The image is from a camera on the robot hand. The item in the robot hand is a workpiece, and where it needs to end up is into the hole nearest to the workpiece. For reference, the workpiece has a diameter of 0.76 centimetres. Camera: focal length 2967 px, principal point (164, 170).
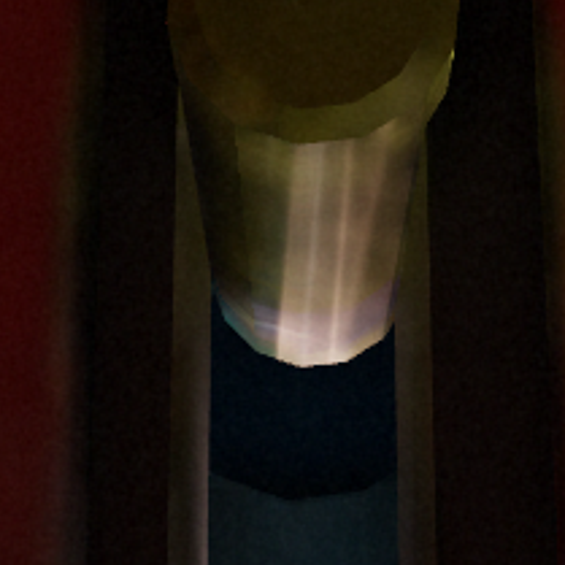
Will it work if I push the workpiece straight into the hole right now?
Yes. It's lined up and straight, so guide it straight in.
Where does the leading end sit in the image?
(311, 270)
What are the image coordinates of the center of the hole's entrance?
(306, 329)
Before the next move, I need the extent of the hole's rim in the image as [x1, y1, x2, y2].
[141, 162, 472, 499]
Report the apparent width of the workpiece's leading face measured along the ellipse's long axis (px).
201 px
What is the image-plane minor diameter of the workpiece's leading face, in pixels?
194 px
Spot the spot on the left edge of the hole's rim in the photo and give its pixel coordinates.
(136, 330)
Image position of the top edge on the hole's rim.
(304, 162)
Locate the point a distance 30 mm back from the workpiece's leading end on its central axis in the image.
(312, 64)
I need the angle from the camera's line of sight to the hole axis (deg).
8°
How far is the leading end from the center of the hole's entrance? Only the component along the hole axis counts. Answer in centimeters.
Can't tell exactly when looking along the axis: probably 0.00 to 1.10 cm. A side view would settle it.
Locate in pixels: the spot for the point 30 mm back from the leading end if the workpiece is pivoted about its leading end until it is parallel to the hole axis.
(312, 92)
